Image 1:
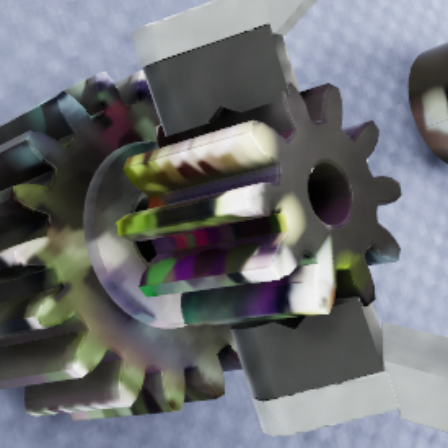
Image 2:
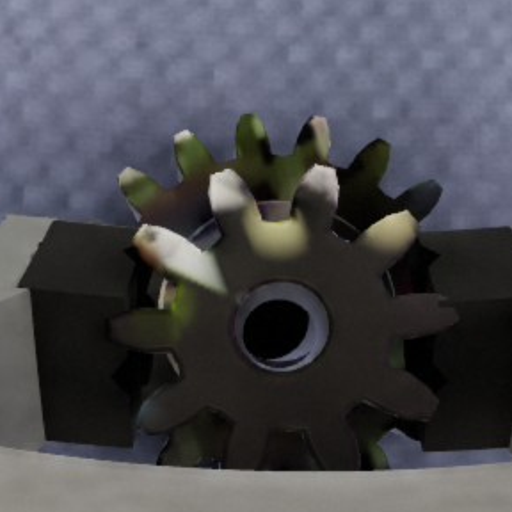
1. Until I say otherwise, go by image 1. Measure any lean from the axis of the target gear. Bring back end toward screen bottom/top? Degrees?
Toward screen top, 4°
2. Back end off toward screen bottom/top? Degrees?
Toward screen bottom, 4°
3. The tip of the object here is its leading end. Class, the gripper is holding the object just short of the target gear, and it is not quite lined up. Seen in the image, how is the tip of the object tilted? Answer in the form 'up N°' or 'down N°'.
up 4°
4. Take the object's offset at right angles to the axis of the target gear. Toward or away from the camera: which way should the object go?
Toward the camera
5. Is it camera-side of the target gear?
No.
